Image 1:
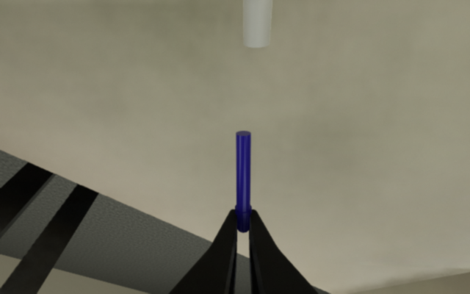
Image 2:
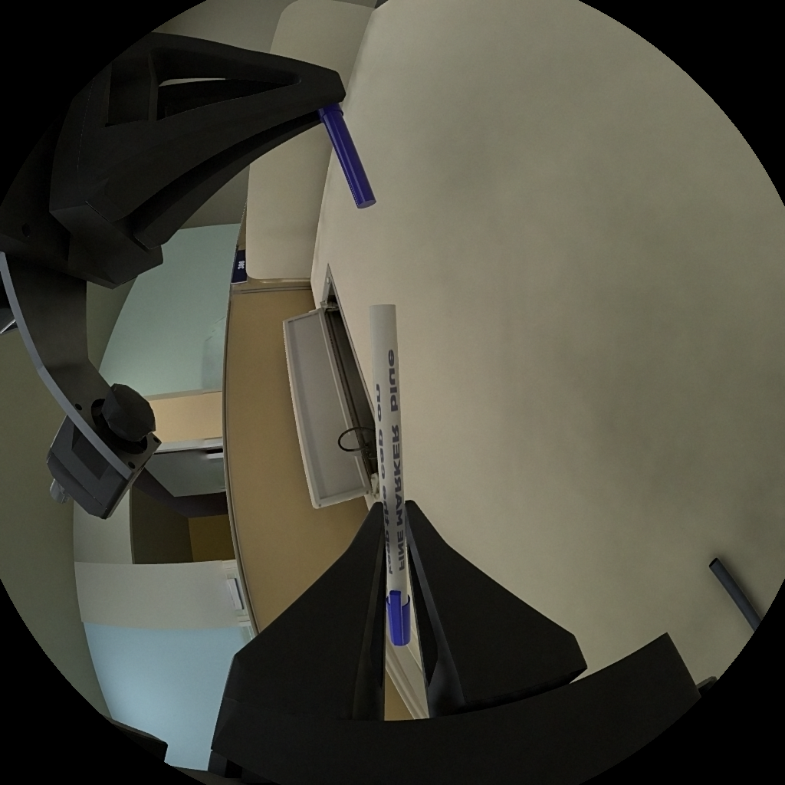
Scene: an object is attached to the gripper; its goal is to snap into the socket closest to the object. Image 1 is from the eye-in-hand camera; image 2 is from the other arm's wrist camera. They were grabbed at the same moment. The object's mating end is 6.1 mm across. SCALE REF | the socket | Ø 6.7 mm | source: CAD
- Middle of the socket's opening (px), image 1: (256, 43)
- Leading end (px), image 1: (243, 133)
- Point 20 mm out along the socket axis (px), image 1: (254, 100)
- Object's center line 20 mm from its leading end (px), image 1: (243, 176)
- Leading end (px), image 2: (366, 204)
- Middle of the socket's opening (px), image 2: (382, 306)
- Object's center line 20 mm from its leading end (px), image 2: (346, 152)
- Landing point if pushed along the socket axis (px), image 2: (370, 304)
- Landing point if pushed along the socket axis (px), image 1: (242, 49)
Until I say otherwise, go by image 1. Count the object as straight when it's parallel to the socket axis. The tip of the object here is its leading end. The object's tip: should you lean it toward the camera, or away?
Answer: toward
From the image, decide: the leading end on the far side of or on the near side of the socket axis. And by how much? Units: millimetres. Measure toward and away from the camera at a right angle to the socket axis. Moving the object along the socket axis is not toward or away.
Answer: 5.4 mm to the near side
